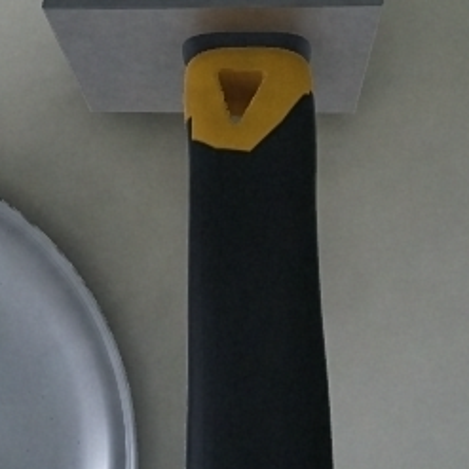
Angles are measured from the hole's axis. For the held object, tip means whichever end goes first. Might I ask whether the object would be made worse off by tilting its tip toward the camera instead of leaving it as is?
No

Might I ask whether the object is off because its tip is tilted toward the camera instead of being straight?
No
